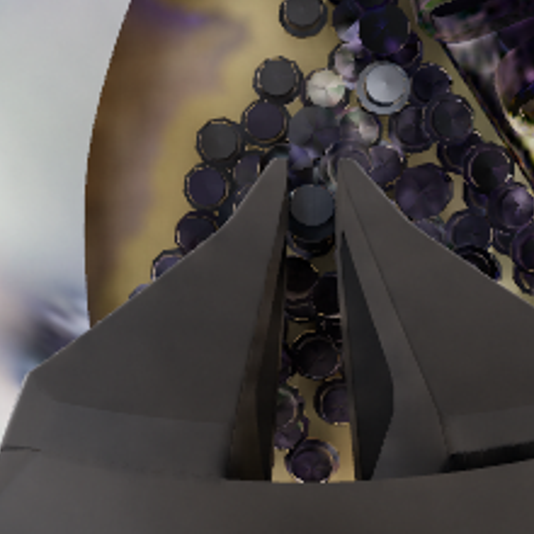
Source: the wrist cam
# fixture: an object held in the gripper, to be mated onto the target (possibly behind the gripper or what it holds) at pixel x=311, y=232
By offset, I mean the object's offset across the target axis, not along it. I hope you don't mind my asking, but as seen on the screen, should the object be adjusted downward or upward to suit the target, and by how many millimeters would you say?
Downward, 4.2 mm
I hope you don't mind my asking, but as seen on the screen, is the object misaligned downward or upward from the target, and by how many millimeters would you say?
Upward, 4.2 mm
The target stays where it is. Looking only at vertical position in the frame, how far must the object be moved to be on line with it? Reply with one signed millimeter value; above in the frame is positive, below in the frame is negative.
-4.2 mm
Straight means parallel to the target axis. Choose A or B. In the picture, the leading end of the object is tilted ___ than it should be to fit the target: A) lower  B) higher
A
